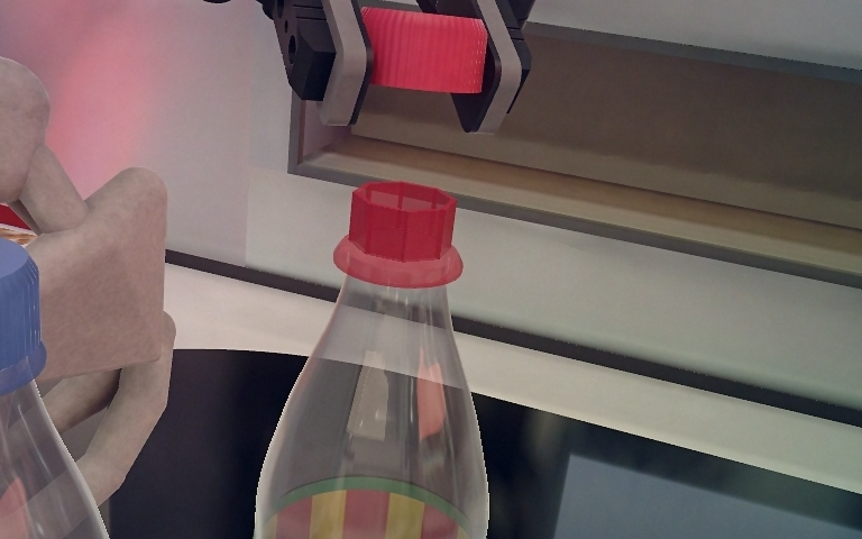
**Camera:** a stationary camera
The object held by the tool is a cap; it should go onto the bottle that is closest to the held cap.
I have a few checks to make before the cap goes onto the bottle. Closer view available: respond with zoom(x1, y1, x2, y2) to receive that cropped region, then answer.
zoom(250, 0, 570, 320)
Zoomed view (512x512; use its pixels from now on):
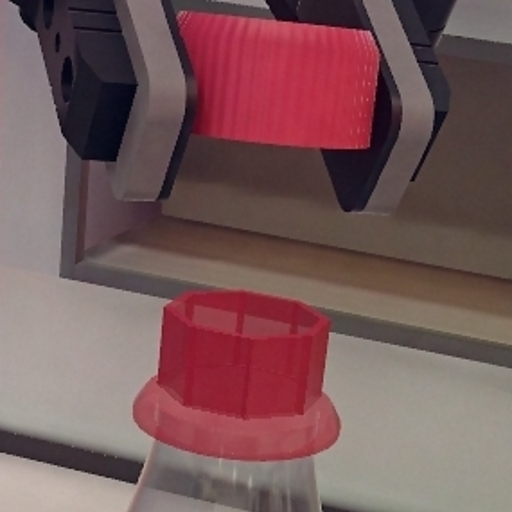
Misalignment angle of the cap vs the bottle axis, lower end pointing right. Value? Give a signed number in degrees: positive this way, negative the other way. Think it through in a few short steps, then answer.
Lower end at (264, 135)
10 mm back along its center line: (271, 64)
If it were straight, that would be at (271, 65)
The difference has a component of 0.4 px left
At about 7.03 px/mm, that's 0.4 / 7.03 = 0.1 mm
Its top leans asin(0.1 / 10) = 1° that way, so its lower end points right
So: +1
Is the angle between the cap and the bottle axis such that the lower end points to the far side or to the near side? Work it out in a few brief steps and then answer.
If it were straight, the cap would be seen about 80° from end-on
It's seen about 86° from end-on
Its top leans 86 - 80 = 6° to the far side, so its lower end points to the near side
So: near side
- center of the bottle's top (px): (247, 313)
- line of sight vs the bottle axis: 73 deg
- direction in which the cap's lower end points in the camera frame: [-0.10, 0.96, 0.25]
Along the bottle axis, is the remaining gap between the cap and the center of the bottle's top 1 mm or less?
no
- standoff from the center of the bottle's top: 26.3 mm
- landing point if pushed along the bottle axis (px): (246, 309)
